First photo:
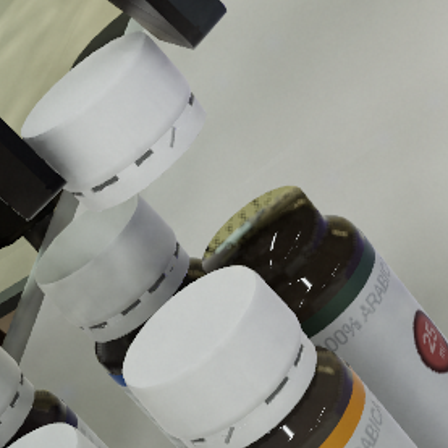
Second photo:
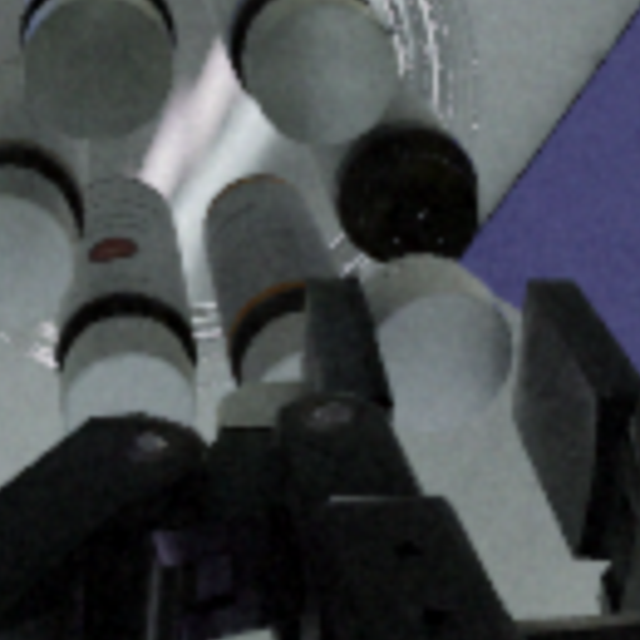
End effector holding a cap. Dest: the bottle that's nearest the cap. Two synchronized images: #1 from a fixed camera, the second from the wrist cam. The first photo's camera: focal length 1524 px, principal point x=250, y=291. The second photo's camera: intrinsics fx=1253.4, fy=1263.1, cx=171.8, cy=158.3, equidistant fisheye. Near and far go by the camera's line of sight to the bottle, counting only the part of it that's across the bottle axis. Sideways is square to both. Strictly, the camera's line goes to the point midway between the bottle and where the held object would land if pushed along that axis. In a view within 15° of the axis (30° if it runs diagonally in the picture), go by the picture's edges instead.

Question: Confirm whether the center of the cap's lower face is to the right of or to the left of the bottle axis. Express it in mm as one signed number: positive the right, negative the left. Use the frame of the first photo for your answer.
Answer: -5.0

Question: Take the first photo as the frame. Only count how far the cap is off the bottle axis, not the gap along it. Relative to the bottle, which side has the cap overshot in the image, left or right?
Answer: Left

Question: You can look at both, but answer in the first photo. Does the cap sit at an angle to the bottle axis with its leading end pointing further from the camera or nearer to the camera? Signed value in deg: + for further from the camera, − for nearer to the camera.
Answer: -1.2

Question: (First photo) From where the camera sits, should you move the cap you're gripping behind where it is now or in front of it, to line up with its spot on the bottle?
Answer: Behind

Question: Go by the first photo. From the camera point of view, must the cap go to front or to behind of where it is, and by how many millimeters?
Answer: To behind, 7.7 mm
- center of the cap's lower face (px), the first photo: x=145, y=159
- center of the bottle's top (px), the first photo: x=252, y=229
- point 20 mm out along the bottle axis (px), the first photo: x=166, y=126
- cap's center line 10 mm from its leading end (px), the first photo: x=98, y=102
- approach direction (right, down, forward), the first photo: [0.59, 0.70, 0.40]
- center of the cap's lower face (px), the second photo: x=415, y=321
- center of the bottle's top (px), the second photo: x=423, y=220
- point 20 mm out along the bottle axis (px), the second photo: x=457, y=272
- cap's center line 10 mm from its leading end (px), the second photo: x=432, y=352
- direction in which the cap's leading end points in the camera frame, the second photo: [-0.06, -0.30, 0.95]
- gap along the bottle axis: 20.7 mm
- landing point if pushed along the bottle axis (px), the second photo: x=384, y=263
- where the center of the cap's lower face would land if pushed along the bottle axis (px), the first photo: x=238, y=267

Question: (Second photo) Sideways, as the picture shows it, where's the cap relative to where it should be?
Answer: Too far left
